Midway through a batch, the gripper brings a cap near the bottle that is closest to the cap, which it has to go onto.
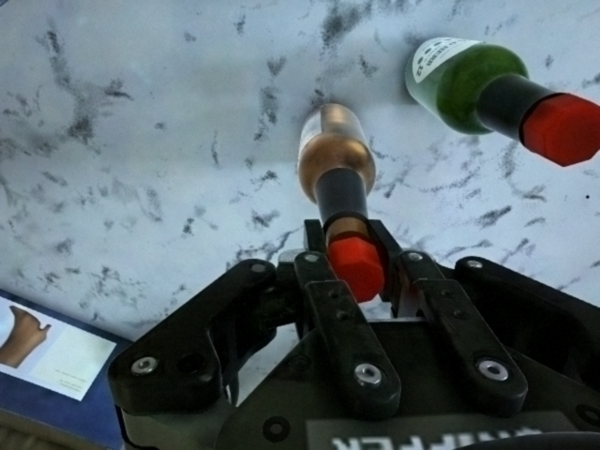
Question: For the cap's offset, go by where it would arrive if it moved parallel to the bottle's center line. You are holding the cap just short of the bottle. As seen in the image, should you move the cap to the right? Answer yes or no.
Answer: Yes
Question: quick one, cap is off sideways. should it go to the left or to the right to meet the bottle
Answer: to the right
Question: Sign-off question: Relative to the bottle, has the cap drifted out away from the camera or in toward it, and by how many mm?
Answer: In toward the camera, 2.1 mm
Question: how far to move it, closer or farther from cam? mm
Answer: farther, 2.1 mm
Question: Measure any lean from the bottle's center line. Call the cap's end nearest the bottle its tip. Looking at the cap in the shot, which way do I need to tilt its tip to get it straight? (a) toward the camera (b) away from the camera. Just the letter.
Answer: b
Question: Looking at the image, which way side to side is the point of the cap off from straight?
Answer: Left
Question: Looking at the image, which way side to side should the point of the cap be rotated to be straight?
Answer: Right
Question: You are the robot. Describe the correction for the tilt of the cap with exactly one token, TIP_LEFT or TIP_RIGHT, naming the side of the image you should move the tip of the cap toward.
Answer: TIP_RIGHT
